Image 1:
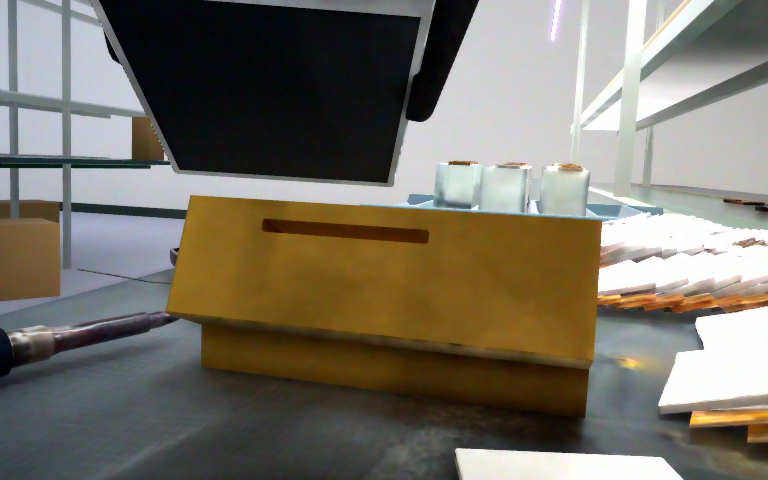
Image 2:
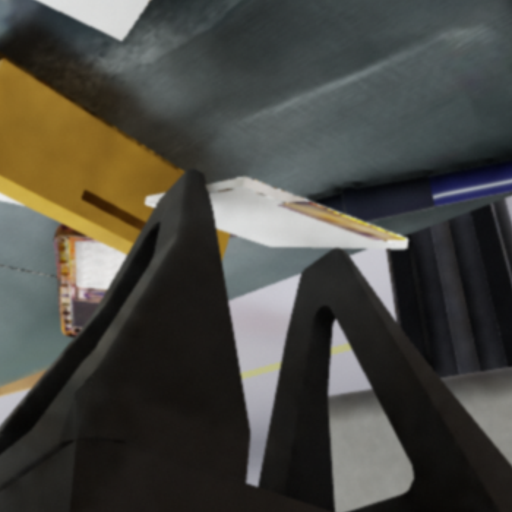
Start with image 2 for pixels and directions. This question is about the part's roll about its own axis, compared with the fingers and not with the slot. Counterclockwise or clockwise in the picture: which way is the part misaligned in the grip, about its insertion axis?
counterclockwise
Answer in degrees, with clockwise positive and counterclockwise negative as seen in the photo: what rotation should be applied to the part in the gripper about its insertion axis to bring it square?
+8°
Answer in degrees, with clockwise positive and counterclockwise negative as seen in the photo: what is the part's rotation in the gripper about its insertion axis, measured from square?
-8°
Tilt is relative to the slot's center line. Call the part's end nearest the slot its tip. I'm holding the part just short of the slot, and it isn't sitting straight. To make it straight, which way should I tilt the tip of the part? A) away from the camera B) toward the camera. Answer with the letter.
B
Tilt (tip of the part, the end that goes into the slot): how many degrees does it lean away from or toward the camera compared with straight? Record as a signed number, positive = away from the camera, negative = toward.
18°
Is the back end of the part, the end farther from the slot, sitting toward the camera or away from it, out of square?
Toward the camera
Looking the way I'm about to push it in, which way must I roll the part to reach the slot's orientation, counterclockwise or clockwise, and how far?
Clockwise, 6°.
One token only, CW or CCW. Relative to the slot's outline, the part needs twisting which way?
CW
